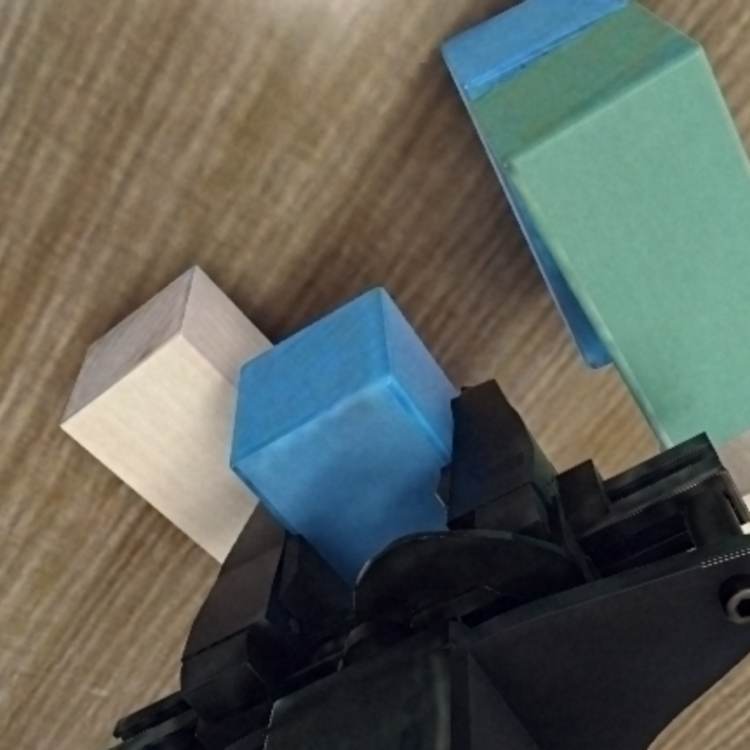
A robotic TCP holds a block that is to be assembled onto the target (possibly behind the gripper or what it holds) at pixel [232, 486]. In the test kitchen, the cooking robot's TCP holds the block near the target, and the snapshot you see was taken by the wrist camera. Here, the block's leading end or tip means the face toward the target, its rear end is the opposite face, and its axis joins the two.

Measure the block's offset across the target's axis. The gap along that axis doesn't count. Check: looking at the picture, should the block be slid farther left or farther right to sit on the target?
Farther left
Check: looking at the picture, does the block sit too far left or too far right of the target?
Too far right
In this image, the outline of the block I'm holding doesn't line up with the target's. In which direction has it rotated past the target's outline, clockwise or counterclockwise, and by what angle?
Clockwise, 5°.
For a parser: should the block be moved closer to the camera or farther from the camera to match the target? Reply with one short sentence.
It should be moved farther from the camera.
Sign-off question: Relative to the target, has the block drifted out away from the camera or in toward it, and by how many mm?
In toward the camera, 11.7 mm
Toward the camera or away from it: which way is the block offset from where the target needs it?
Toward
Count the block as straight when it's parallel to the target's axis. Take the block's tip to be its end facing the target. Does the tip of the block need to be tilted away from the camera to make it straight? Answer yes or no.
yes
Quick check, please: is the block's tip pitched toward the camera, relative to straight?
Yes
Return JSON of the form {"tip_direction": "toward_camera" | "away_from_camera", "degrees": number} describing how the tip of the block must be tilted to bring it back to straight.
{"tip_direction": "away_from_camera", "degrees": 2}
